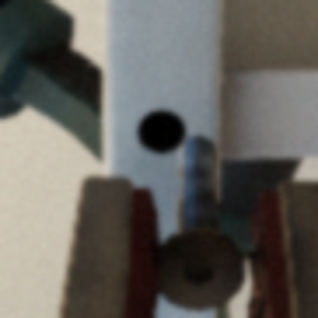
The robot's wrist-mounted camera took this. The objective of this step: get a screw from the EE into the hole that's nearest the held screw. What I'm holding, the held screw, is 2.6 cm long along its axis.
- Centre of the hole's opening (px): (161, 131)
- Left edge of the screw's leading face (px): (178, 150)
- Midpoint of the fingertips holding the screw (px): (203, 249)
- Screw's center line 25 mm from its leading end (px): (198, 267)
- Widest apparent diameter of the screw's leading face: 38 px
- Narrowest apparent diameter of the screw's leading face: 33 px
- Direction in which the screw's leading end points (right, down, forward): [-0.02, -0.32, 0.95]
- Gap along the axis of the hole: 8 mm
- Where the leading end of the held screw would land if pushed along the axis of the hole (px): (195, 119)

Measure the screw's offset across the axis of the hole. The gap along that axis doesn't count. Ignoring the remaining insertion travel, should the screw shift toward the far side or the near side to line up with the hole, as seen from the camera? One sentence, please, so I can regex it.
It should shift toward the far side.

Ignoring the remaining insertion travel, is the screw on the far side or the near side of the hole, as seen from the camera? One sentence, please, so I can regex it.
It is on the near side.

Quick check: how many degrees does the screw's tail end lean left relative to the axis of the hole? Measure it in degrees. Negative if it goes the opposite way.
0.7

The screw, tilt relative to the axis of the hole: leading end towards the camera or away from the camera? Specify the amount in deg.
Towards, 1.4 deg
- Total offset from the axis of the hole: 5 mm
